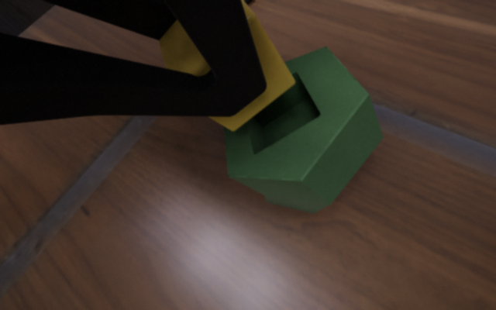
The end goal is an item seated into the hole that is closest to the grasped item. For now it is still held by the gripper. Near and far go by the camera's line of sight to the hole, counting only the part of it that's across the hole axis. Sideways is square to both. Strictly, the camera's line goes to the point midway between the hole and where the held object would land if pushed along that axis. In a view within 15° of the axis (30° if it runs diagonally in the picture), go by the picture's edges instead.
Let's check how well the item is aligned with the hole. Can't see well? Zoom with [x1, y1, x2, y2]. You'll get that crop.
[180, 10, 350, 180]
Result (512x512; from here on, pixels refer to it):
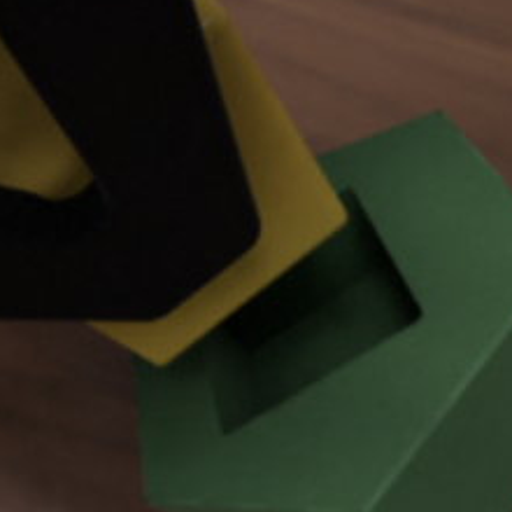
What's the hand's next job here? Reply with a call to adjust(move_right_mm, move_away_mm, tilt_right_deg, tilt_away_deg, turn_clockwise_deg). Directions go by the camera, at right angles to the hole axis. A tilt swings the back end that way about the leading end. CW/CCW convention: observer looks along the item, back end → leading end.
adjust(0.6, -4.1, 1, 13, 6)
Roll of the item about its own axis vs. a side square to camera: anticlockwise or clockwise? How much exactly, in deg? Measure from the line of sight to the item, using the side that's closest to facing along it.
Clockwise, 10°
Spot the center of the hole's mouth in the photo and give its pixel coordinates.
(288, 306)
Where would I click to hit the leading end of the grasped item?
(209, 227)
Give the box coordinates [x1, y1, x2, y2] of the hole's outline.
[193, 184, 424, 438]
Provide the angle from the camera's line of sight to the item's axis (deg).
47°
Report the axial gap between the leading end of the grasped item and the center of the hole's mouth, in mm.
14.2 mm
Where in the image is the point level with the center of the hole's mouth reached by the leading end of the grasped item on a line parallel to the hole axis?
(272, 295)
